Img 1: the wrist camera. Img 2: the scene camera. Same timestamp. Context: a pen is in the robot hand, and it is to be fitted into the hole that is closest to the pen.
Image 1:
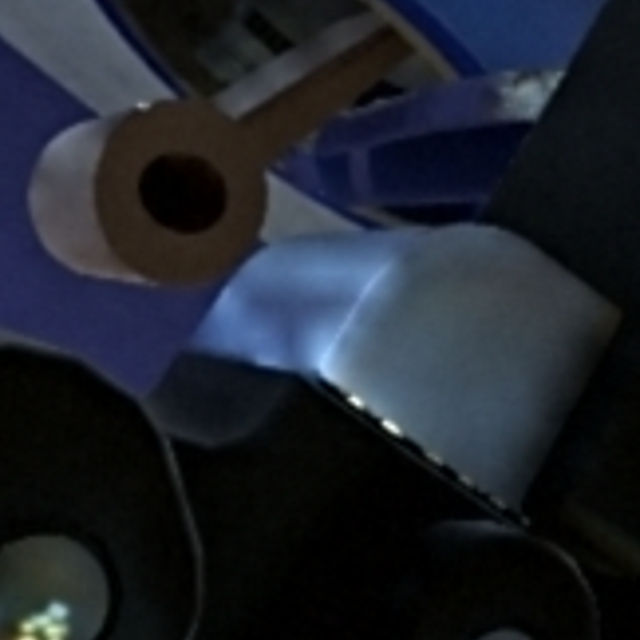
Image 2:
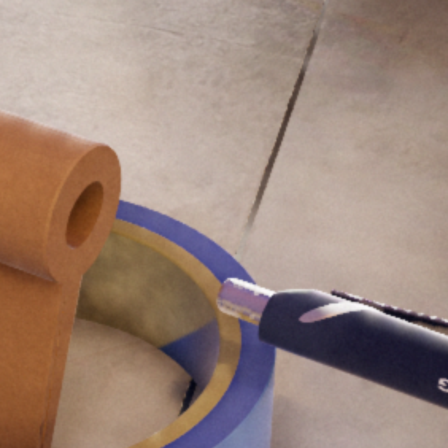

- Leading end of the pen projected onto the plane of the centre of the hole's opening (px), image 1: (214, 175)
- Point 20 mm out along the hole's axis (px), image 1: (238, 188)
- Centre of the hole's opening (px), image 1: (183, 192)
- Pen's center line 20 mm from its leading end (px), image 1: (385, 155)

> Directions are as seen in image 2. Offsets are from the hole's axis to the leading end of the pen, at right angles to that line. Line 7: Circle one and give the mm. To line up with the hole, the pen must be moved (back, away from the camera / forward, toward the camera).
Forward, toward the camera, 1.5 mm

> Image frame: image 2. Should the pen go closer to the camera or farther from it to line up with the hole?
Closer
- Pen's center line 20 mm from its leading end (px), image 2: (325, 330)
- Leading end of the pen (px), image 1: (302, 166)
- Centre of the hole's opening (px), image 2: (84, 214)
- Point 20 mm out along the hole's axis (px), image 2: (183, 249)
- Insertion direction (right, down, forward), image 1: [-0.52, 0.08, 0.85]
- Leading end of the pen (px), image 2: (221, 292)

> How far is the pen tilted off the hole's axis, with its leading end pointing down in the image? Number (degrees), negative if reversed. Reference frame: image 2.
0
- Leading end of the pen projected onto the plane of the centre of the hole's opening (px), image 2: (78, 241)

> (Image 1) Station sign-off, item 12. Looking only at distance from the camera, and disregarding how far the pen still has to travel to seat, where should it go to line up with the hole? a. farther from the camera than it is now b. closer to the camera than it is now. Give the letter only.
b

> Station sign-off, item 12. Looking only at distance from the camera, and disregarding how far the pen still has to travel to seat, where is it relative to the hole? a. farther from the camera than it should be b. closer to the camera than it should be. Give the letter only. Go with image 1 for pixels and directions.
a
